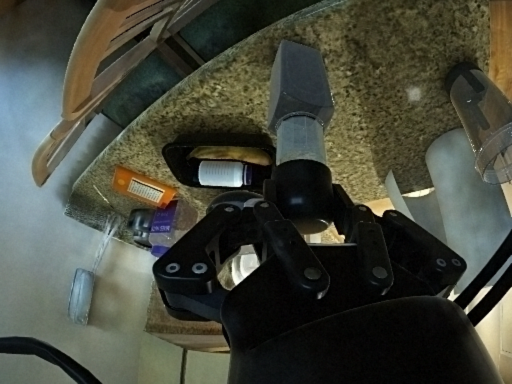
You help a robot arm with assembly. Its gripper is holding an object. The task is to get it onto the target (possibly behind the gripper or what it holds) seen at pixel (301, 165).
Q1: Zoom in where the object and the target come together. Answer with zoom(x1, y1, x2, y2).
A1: zoom(240, 140, 380, 280)
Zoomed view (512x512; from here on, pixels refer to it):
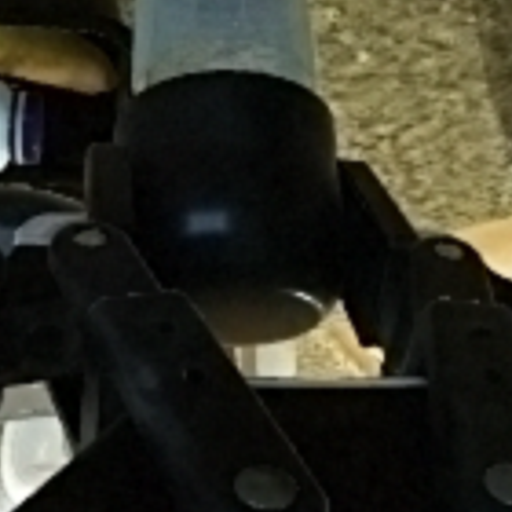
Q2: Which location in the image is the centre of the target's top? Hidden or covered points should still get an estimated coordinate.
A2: (225, 94)
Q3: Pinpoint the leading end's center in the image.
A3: (225, 132)
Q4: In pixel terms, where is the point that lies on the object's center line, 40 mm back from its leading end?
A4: (225, 315)
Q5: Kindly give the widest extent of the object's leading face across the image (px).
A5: 219 px
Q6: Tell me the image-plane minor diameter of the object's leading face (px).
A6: 113 px
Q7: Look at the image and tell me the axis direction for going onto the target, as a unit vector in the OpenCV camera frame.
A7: [0.09, -0.87, 0.48]
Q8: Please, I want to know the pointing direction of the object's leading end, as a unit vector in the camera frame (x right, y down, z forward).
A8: [0.08, -0.89, 0.44]
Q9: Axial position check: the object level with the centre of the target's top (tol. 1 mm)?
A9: no
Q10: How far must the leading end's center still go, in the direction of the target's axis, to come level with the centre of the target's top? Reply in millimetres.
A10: 10 mm
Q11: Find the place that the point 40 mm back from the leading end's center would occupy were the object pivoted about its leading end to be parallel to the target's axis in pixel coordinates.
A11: (226, 312)
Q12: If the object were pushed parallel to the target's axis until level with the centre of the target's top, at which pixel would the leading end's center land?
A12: (224, 93)
